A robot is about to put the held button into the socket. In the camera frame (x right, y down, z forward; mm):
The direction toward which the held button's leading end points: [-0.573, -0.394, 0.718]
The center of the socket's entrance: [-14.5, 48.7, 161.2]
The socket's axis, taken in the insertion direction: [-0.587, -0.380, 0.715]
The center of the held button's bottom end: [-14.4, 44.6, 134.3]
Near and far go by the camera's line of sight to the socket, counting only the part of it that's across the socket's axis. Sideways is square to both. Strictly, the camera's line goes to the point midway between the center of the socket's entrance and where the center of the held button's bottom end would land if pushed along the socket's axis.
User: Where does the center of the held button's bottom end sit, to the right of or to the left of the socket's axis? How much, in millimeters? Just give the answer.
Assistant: Left, 4.6 mm
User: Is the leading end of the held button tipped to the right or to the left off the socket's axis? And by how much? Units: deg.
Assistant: Right, 1 degree
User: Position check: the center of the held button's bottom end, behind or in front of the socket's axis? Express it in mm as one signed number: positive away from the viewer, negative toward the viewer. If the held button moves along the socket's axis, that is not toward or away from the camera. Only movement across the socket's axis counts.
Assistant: -20.1
